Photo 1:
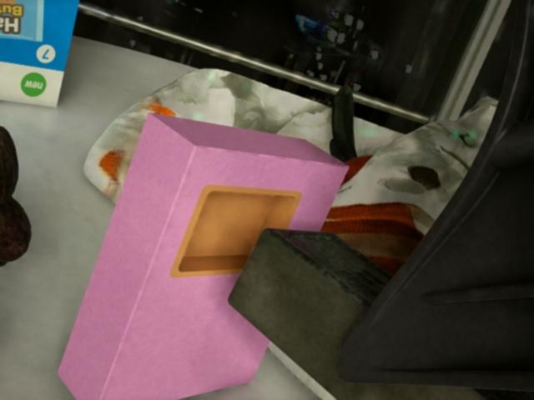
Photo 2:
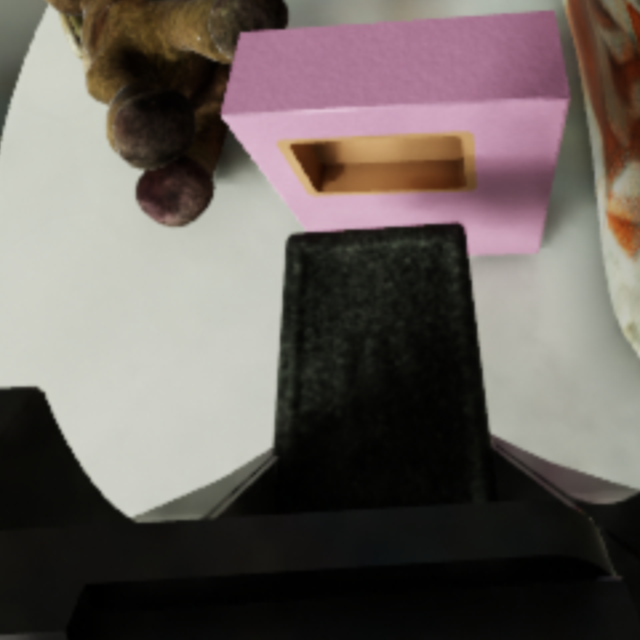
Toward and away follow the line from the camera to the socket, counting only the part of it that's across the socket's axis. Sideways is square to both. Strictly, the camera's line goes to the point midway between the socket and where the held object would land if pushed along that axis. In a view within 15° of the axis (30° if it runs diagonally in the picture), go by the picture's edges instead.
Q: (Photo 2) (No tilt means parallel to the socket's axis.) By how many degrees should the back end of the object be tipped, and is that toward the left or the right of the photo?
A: 4°, toward the left.

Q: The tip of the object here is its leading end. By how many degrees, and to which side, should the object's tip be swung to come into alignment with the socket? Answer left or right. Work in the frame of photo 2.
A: 4 degrees, right

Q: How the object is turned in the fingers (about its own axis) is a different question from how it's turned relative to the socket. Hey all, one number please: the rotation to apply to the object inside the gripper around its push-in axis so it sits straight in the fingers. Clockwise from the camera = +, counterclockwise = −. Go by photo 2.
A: 4°

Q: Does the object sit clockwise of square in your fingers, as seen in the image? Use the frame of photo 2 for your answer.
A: No

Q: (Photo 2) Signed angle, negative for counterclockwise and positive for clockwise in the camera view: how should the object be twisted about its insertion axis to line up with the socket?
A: -5°

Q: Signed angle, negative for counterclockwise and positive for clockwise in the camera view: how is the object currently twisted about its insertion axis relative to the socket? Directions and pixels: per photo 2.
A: 5°
